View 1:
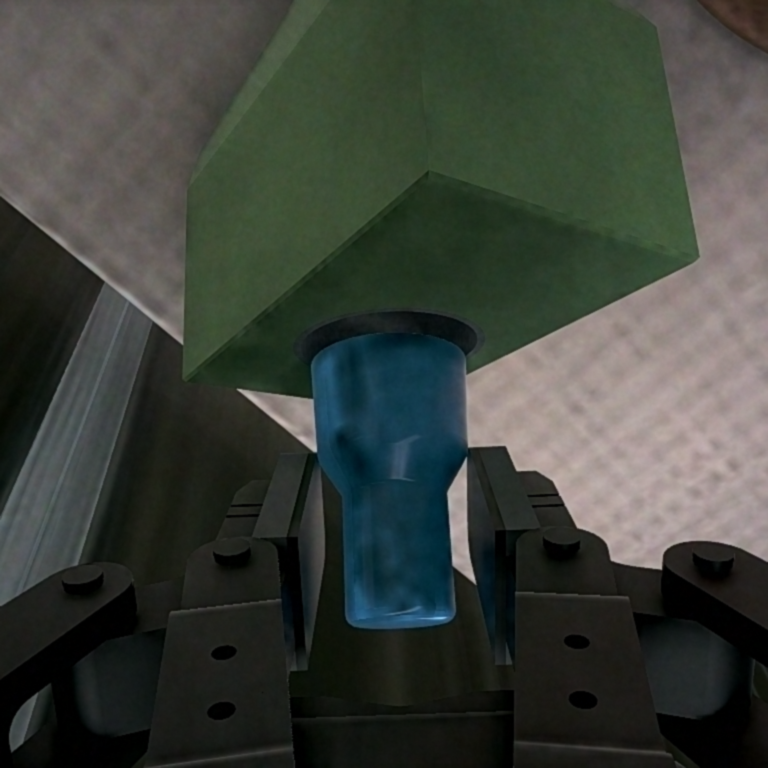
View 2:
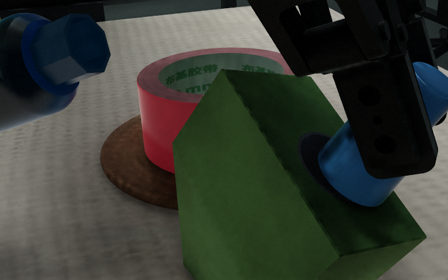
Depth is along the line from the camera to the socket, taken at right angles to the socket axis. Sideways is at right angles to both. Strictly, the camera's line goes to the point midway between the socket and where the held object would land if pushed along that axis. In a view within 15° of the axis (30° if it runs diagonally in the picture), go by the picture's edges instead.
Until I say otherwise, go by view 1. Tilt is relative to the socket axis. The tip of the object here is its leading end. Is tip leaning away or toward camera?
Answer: away
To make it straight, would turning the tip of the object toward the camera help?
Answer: Yes
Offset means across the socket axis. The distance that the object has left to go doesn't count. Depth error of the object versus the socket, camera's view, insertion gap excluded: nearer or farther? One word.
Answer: farther
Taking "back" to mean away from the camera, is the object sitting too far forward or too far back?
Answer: too far back
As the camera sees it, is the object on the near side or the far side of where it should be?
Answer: the far side
